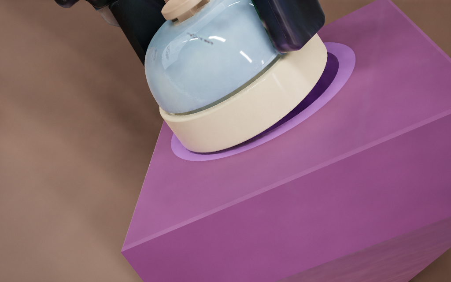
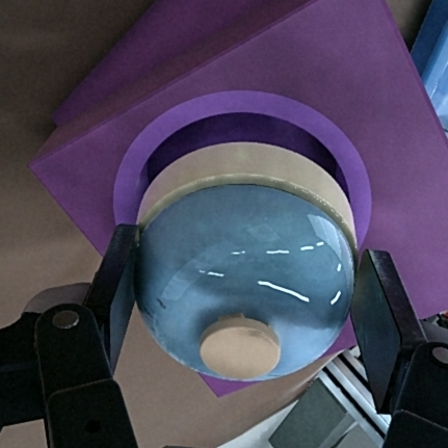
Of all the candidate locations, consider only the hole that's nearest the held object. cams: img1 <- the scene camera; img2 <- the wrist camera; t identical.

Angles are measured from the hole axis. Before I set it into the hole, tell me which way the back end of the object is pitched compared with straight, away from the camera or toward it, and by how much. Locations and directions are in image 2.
Away from the camera by 7°
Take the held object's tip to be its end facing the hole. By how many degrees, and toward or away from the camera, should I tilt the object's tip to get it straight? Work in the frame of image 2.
7 degrees, away from the camera.
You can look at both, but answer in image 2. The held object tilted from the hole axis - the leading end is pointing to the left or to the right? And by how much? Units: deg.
2° right
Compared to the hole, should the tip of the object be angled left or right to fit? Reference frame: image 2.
Left.
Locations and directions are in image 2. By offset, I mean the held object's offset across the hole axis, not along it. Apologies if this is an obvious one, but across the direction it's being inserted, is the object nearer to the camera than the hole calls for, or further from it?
further
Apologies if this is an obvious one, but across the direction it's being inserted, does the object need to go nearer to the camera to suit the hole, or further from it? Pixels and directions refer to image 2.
nearer
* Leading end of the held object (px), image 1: (250, 92)
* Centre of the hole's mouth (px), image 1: (258, 96)
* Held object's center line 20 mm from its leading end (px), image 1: (222, 52)
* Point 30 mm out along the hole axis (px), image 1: (223, 31)
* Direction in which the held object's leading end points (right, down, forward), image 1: [0.54, 0.71, 0.45]
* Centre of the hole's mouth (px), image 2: (240, 213)
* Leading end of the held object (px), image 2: (244, 233)
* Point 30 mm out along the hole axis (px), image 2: (240, 272)
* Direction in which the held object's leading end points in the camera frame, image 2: [0.07, -0.55, 0.83]
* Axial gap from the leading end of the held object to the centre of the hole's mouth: 4.9 mm
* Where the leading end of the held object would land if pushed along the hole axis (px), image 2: (244, 225)
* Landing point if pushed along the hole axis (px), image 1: (255, 102)
